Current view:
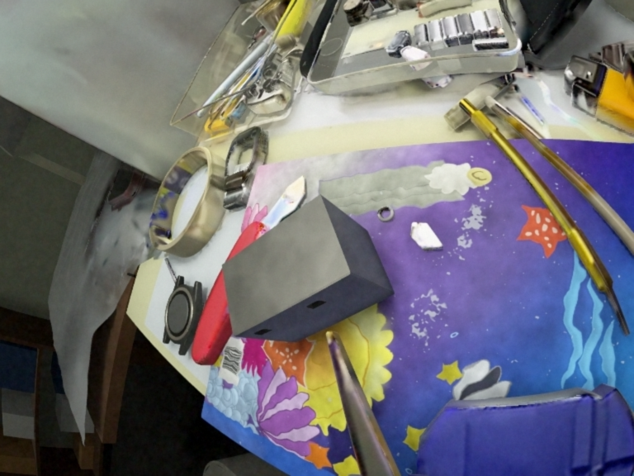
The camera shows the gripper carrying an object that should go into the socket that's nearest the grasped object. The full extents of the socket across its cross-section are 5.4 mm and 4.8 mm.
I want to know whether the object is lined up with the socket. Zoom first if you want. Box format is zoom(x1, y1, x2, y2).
zoom(230, 250, 420, 440)
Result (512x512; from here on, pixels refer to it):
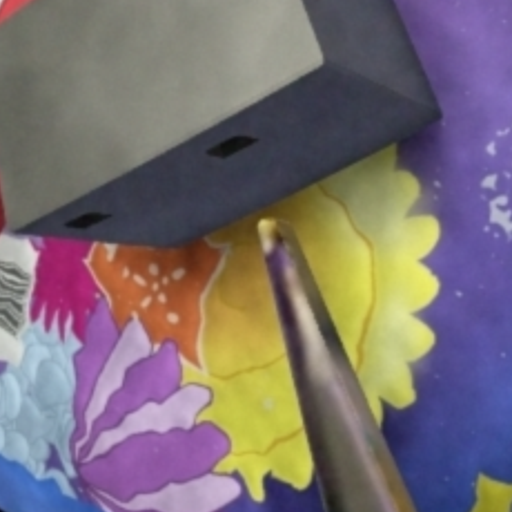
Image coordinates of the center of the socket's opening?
[230, 146]
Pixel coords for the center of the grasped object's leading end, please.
[270, 219]
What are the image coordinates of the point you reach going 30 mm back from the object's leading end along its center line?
[363, 484]
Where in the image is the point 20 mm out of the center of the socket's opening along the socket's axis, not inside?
[281, 308]
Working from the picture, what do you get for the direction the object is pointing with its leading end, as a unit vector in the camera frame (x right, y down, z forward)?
[-0.27, -0.69, 0.67]
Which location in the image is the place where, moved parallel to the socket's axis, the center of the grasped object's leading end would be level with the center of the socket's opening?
[241, 128]
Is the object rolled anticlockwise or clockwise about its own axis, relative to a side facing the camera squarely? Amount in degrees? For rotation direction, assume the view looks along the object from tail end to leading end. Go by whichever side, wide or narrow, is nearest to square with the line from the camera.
anticlockwise, 30°
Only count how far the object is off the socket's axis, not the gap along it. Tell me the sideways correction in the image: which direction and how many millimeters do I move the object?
Left, 1.8 mm
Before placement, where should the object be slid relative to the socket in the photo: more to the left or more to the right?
It should be slid more to the left.
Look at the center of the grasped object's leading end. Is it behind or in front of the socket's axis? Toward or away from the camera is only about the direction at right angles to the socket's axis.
in front
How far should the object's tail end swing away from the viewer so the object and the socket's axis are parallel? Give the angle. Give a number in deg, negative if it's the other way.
11
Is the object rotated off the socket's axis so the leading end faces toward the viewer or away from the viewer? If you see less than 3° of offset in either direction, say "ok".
away
